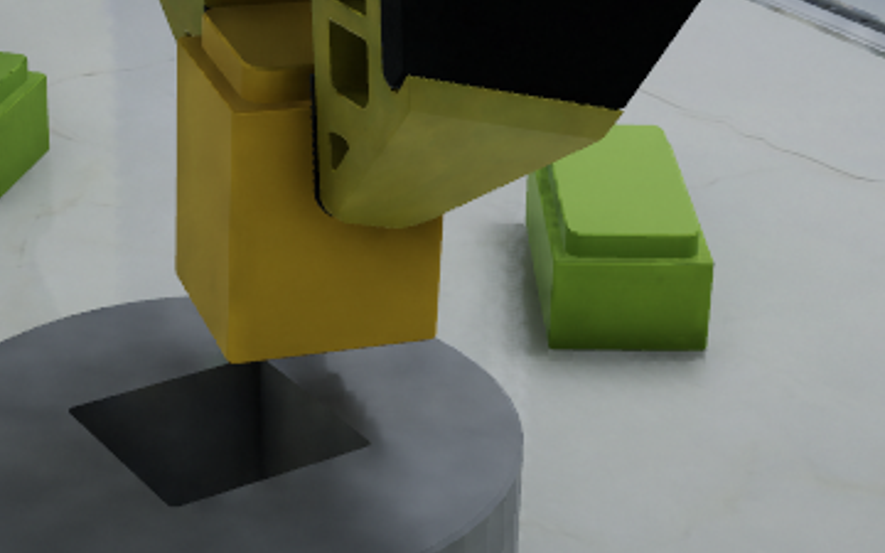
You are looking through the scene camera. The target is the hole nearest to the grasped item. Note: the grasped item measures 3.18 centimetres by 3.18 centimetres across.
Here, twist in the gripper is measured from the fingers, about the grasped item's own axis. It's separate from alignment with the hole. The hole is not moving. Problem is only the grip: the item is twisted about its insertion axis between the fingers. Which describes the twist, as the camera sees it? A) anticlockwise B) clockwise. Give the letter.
B
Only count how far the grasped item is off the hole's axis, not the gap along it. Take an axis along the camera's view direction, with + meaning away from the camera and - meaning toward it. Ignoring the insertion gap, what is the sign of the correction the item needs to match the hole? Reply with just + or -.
-
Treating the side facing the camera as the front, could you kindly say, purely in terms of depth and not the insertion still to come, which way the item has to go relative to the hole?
Toward the front
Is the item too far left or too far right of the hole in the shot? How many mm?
Right, 13 mm
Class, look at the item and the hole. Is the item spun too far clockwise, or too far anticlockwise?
clockwise
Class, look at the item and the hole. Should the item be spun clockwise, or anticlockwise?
anticlockwise
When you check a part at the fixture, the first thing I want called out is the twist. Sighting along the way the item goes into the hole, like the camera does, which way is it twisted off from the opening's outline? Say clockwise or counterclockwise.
clockwise
